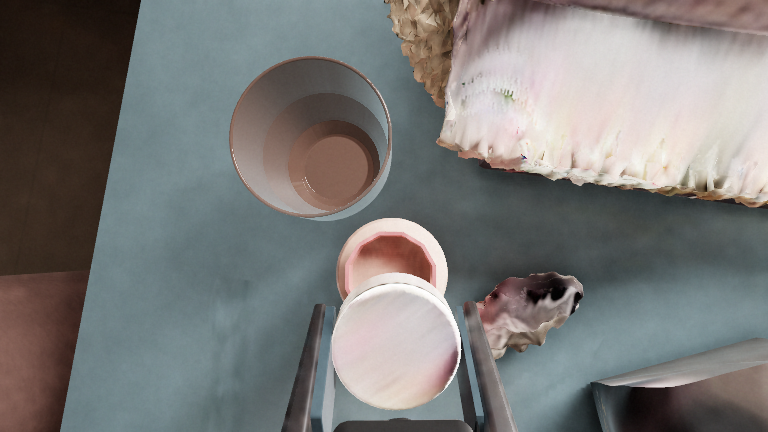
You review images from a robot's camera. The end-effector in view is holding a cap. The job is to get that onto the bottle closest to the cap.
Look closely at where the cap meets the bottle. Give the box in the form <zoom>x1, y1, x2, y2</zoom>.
<zoom>180, 92, 520, 432</zoom>
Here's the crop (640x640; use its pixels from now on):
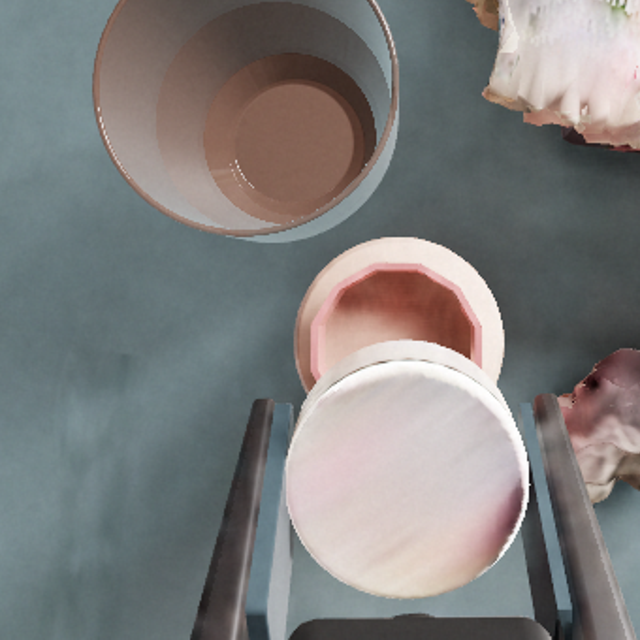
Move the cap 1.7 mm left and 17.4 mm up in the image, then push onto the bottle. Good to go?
Not yet. Tilt the cap's back end 11.2° up in the image, pivoting on its leading end. Then make that move, and slide it straight on.
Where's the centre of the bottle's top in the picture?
(396, 348)
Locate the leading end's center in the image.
(404, 445)
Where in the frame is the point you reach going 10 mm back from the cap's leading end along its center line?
(405, 466)
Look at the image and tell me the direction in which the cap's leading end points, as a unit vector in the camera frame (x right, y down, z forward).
[0.00, -0.13, 0.99]
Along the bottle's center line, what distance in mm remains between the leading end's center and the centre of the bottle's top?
Hard to tell when looking along the axis: probably 0 to 16 mm. A side view would help.
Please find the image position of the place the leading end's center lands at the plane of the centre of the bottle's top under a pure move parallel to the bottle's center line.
(405, 436)
